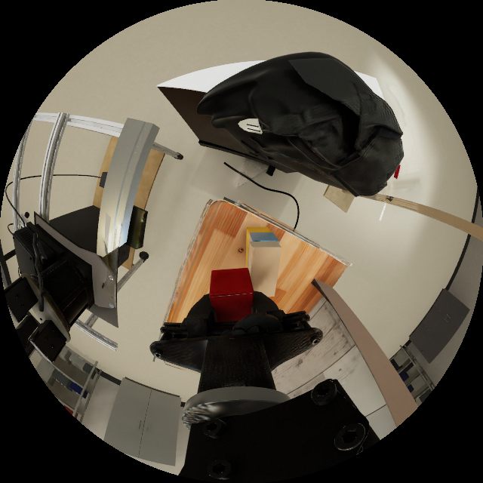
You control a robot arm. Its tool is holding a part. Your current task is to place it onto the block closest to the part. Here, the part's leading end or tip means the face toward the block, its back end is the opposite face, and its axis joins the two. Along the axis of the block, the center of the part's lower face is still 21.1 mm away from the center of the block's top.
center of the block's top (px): (264,274)
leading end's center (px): (232,294)
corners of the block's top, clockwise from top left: (251,247), (282,247), (274,296), (248,298)
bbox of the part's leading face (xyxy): [211, 266, 249, 316]
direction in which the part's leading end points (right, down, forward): [-0.08, -0.45, 0.89]
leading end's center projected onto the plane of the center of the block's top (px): (232,281)
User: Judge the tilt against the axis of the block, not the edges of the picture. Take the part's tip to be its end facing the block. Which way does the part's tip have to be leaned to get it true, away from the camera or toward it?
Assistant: Away
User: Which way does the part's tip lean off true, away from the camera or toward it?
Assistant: Toward
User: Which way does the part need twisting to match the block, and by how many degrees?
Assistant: Clockwise, 5°
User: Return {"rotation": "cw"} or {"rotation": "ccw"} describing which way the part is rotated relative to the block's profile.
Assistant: {"rotation": "ccw"}
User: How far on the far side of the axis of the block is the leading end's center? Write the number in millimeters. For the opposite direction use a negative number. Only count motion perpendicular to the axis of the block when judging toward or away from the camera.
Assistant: 1
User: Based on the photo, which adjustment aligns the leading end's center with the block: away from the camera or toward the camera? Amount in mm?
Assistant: toward, 1 mm
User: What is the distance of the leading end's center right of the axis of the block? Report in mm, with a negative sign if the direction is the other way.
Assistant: -33
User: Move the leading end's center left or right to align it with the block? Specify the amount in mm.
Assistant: right, 33 mm
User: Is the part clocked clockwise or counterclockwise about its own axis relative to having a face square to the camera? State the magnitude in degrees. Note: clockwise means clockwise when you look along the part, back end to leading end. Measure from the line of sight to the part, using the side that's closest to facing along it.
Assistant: counterclockwise, 2°
